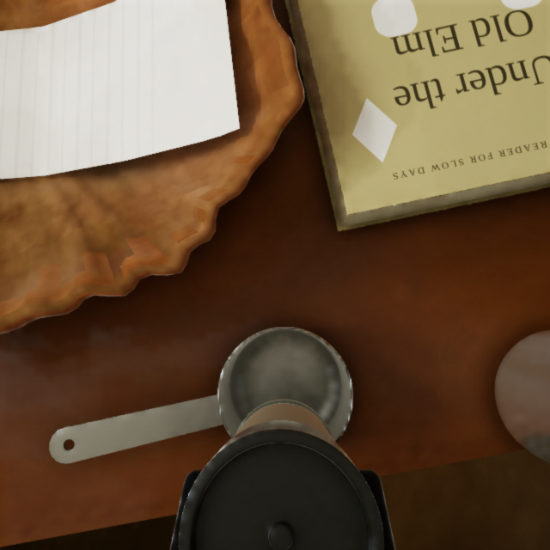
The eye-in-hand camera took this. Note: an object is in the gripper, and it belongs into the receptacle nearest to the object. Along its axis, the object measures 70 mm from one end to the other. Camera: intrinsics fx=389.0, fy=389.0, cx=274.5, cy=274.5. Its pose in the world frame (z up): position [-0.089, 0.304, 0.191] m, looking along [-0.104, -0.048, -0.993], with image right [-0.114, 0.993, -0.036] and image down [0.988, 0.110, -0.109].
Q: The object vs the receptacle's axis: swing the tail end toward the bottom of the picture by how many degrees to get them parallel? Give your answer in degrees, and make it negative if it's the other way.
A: +8

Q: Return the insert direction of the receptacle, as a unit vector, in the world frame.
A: [0.00, 0.00, -1.00]

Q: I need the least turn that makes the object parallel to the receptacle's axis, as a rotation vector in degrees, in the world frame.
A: [-1, 8, 0]

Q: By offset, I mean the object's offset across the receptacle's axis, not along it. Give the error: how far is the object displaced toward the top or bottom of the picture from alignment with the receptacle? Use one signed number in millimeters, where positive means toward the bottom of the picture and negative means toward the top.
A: +12.9 mm

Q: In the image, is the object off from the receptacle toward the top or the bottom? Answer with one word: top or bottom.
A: bottom

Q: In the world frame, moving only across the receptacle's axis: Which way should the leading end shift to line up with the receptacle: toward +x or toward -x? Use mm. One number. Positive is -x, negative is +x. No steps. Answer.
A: +12.8

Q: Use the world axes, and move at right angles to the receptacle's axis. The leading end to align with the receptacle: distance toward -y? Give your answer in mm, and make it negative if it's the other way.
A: +1.4
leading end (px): [283, 451]
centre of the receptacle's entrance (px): [284, 395]
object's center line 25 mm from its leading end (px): [283, 470]
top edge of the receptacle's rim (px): [284, 328]
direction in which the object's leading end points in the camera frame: [0.03, 0.25, 0.97]
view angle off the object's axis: 10°
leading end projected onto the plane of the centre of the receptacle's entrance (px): [284, 428]
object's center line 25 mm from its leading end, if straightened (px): [282, 484]
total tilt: 8°
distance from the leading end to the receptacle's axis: 12.9 mm
